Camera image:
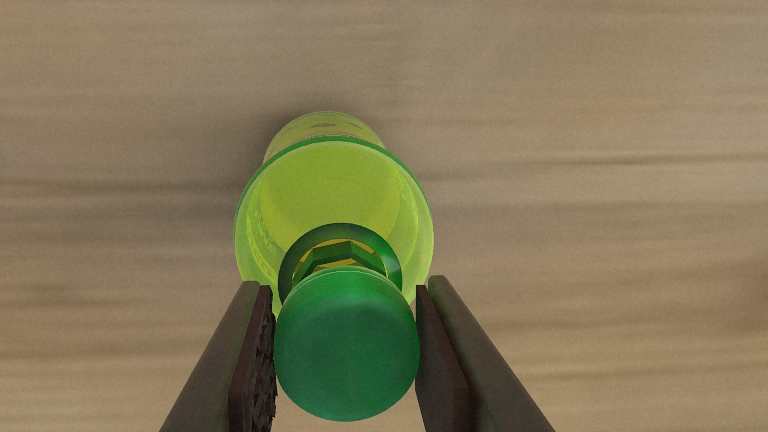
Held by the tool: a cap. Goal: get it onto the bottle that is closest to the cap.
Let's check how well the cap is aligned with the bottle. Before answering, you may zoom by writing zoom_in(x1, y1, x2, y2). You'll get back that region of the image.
zoom_in(250, 160, 500, 410)
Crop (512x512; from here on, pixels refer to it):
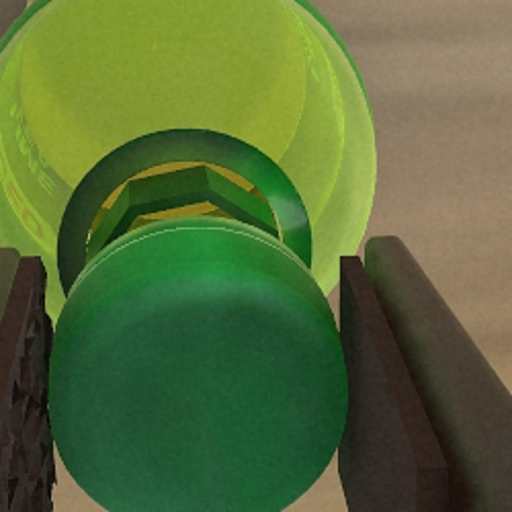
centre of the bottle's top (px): (189, 289)
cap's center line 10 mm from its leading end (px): (198, 387)
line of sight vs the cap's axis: 27°
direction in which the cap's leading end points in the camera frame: [-0.09, -0.31, 0.95]
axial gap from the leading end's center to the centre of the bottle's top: 15.1 mm
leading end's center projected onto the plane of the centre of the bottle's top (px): (189, 293)
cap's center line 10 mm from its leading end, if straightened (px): (199, 379)
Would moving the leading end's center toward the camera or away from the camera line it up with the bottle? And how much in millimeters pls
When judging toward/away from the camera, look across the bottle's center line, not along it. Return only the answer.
0.4 mm toward
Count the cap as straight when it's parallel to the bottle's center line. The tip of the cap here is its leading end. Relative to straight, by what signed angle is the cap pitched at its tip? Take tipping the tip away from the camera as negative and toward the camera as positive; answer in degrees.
+5°
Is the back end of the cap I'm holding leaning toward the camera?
No.
